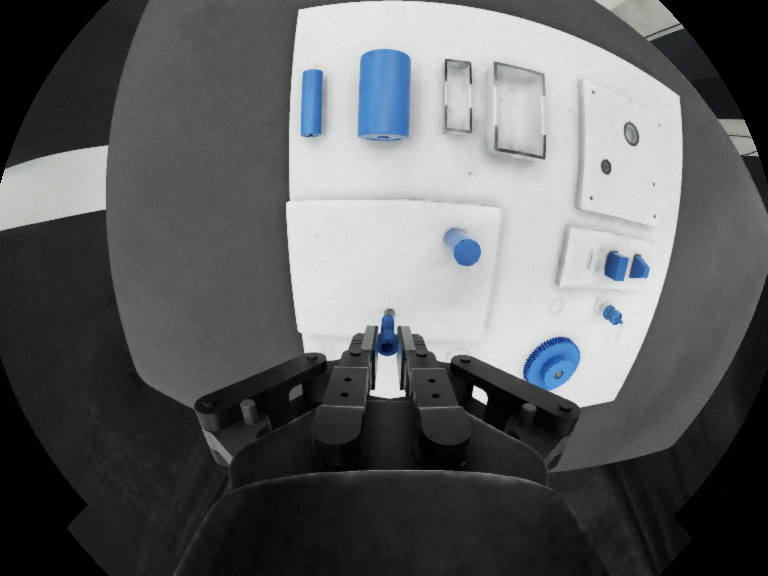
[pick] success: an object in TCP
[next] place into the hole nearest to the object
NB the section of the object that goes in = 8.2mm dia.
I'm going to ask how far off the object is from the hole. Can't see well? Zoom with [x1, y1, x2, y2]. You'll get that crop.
[350, 270, 450, 370]
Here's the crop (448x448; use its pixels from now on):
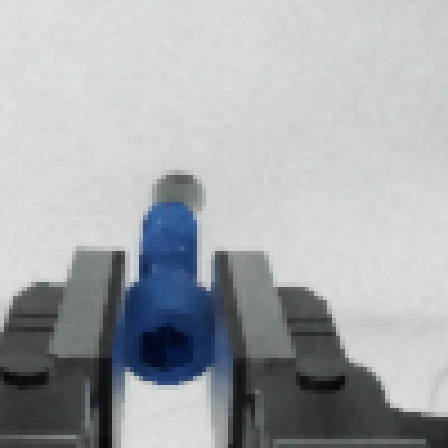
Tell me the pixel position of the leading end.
(170, 224)
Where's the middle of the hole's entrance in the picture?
(178, 196)
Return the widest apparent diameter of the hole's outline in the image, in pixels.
53 px
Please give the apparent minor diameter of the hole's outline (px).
47 px
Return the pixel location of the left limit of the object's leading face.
(142, 222)
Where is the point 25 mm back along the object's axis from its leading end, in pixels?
(166, 331)
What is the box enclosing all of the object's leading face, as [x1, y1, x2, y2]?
[142, 200, 198, 247]
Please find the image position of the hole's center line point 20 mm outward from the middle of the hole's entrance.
(173, 256)
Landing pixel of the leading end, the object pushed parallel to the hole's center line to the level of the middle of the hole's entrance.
(177, 147)
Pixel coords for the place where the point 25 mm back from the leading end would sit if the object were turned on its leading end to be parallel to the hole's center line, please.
(161, 317)
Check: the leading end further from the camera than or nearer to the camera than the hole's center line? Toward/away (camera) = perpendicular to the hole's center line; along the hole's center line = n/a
nearer
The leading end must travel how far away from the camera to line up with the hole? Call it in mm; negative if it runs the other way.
9.1
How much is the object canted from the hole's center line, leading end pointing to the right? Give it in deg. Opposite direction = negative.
-2
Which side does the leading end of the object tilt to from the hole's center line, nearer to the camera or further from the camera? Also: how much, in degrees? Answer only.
nearer, 5°
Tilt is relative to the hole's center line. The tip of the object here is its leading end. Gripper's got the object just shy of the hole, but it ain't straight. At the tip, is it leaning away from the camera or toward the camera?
Toward
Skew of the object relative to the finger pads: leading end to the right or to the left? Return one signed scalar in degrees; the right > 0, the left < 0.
1
